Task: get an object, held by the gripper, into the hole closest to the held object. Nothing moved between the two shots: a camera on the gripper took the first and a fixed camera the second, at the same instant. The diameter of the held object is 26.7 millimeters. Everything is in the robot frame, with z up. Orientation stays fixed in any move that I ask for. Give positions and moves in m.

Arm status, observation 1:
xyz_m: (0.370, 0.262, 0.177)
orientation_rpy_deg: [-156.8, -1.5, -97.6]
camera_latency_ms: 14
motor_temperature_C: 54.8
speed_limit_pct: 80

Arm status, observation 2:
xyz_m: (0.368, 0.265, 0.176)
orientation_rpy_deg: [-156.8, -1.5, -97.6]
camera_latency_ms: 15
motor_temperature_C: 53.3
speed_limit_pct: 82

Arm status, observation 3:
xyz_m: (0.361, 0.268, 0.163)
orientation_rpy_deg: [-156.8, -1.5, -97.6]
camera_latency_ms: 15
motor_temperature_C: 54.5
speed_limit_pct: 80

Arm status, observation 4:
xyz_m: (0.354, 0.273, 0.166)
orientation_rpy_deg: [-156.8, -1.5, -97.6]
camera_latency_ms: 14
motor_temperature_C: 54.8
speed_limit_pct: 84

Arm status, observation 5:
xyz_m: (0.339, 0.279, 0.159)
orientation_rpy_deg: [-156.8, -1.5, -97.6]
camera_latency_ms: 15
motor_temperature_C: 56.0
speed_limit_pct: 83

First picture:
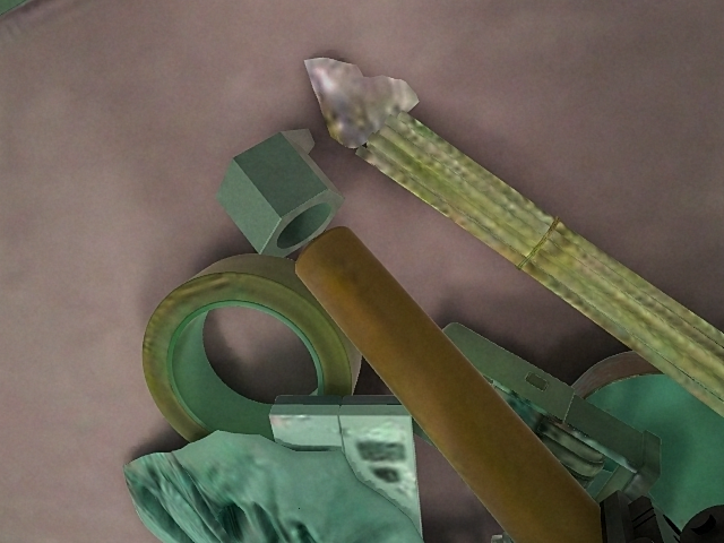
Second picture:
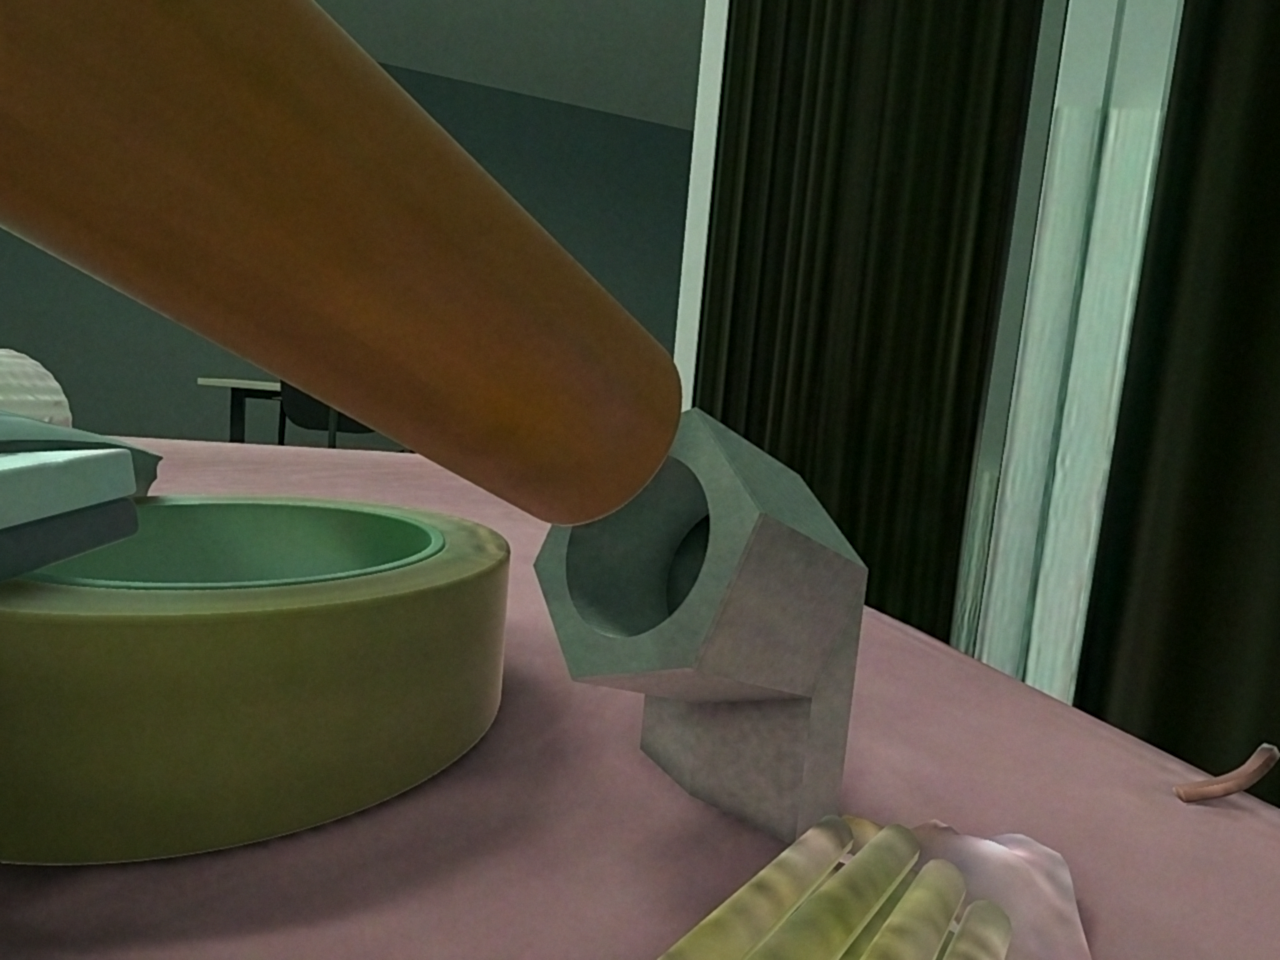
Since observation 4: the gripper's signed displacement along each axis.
(-0.015, 0.006, -0.007)
